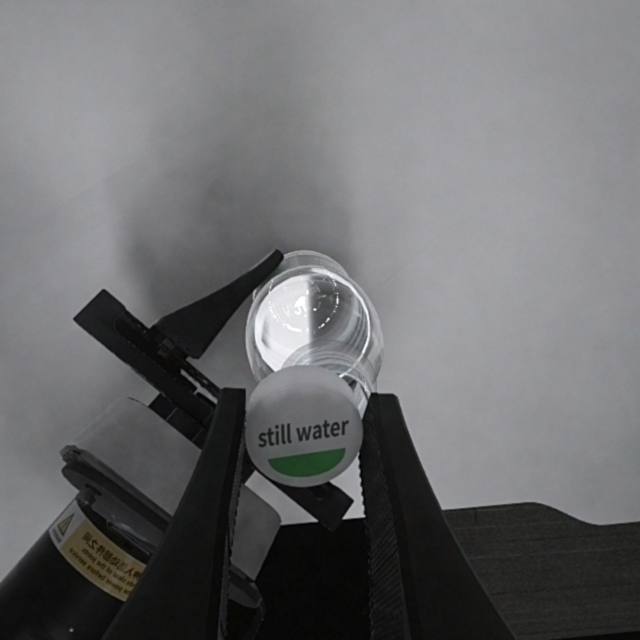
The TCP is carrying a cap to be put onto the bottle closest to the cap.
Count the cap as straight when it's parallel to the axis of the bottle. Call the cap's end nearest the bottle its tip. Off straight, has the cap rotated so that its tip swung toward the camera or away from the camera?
Toward the camera

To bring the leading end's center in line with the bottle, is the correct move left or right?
Right

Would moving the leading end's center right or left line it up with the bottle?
Right

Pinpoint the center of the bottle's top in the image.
(332, 410)

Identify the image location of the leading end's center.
(302, 415)

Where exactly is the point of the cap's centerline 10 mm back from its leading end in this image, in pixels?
(304, 434)

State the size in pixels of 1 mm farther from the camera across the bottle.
3.2

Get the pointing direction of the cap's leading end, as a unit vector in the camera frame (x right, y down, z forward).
[-0.08, -0.32, 0.94]

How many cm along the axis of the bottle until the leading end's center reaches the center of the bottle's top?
0.20 cm

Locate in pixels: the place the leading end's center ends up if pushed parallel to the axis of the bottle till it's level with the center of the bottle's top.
(302, 412)
